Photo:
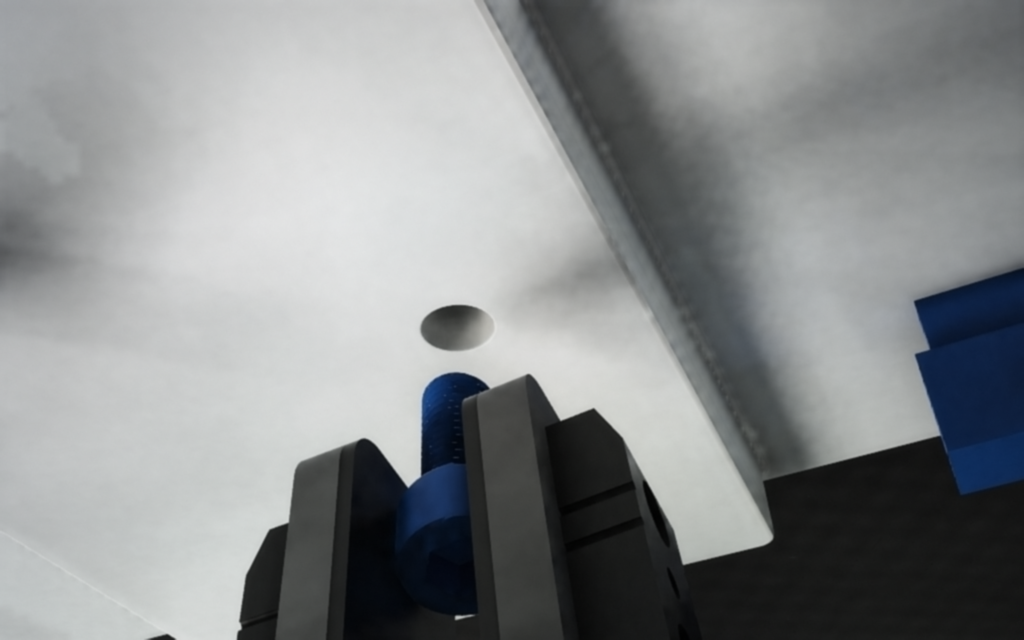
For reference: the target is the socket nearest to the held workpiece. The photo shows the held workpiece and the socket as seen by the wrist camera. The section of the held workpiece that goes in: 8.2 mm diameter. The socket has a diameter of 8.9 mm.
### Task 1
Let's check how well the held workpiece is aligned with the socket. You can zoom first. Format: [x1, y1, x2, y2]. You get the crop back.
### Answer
[150, 80, 710, 640]
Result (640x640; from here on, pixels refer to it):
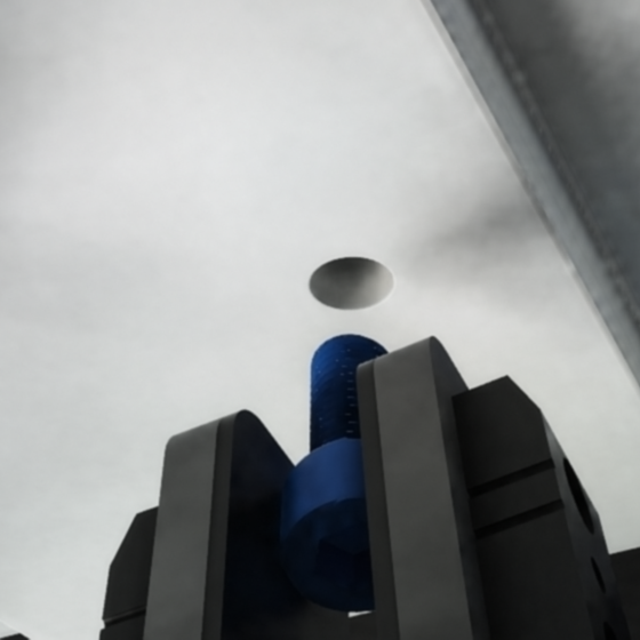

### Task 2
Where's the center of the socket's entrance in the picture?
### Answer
[352, 284]

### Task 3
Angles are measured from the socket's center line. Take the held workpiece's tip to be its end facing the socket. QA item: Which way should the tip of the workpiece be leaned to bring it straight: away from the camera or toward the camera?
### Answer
The tip should be leaned 20.4° toward the camera.

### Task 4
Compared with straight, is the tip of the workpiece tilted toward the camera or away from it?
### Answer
The tip is tilted 20.4° away from the camera.

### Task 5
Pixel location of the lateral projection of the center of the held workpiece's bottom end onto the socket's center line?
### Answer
[355, 382]

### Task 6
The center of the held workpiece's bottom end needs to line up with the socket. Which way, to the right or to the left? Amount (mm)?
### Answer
right, 0.4 mm

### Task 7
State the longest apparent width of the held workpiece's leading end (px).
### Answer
82 px

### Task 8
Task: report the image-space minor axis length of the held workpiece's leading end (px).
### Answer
67 px

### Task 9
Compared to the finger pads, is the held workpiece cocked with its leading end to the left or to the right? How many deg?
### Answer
left, 2.6°

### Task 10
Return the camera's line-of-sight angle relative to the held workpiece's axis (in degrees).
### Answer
34.3°

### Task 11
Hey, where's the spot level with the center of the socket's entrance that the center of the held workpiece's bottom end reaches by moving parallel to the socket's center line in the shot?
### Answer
[348, 266]

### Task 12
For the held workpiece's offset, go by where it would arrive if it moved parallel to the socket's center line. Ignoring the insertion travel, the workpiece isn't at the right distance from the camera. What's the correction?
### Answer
Move it farther from the camera.

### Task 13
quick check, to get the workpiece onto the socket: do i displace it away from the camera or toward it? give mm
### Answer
away from the camera, 3.1 mm

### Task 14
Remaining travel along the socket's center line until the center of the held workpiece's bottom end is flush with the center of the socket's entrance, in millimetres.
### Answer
12.8 mm

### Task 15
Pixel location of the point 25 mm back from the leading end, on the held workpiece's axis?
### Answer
[356, 531]

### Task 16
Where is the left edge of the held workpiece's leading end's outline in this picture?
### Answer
[309, 366]

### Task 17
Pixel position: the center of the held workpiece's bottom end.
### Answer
[351, 365]

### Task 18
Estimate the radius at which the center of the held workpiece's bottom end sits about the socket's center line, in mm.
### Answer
3.1 mm
